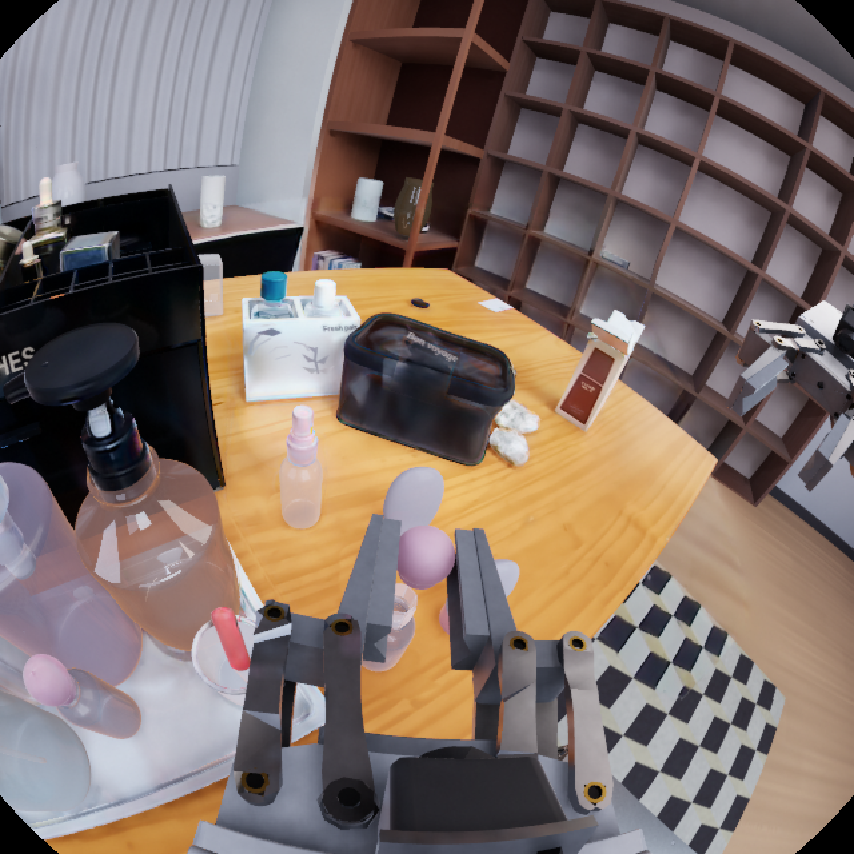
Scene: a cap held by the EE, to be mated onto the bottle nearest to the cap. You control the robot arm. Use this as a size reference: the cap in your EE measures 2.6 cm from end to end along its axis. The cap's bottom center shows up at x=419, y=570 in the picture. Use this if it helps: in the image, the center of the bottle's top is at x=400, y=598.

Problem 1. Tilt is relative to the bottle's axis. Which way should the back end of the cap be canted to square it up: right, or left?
It should be canted right.
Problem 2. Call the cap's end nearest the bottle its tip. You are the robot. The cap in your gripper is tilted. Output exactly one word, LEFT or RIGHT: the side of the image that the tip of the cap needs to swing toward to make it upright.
LEFT
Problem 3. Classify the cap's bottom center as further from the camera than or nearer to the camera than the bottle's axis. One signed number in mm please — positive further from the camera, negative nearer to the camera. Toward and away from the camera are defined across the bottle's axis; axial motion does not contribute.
2
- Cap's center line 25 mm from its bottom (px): x=429, y=540
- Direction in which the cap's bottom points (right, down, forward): [-0.17, 0.75, 0.64]
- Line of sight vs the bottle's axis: 27 deg
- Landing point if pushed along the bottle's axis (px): x=406, y=597
